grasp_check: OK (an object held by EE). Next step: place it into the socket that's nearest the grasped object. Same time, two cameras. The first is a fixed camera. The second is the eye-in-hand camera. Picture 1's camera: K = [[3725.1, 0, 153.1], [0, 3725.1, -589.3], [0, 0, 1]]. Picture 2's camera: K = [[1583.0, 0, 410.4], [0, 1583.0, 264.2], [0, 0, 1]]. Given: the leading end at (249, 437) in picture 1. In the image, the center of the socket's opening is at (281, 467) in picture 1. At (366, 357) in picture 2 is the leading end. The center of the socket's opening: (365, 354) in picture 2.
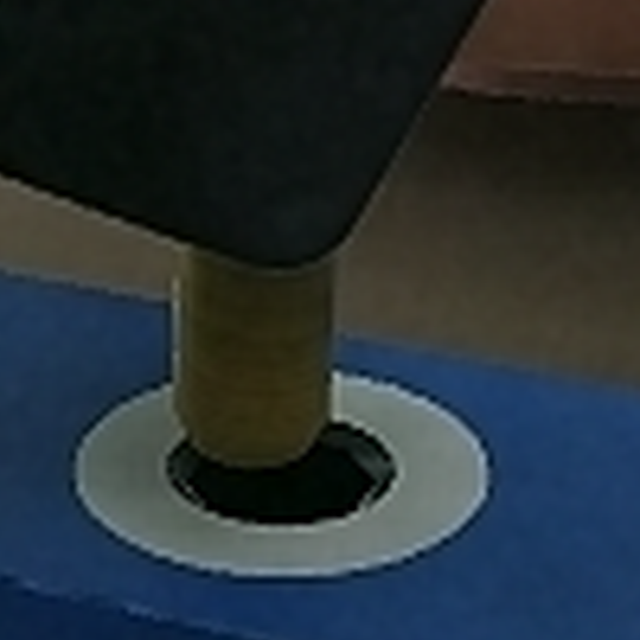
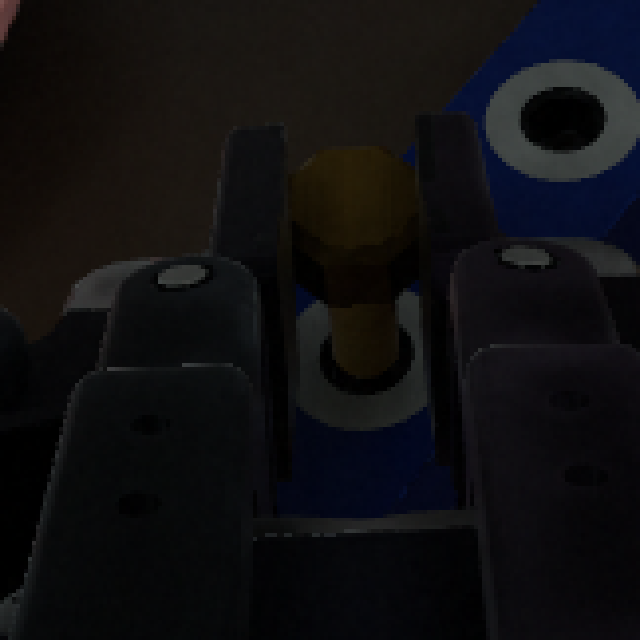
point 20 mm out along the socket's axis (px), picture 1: (280, 99)
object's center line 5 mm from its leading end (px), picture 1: (253, 350)
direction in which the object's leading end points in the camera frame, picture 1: [-0.03, 0.96, 0.29]
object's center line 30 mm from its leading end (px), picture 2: (353, 200)
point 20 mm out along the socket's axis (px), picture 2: (343, 259)
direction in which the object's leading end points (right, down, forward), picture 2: [0.02, 0.60, 0.80]
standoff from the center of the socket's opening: 2.0 mm
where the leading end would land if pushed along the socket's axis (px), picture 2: (368, 366)
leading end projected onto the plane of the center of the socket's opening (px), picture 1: (250, 474)
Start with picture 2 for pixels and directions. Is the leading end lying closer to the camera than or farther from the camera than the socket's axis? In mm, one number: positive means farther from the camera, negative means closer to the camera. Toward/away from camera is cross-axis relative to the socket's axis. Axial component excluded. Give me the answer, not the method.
-1.8
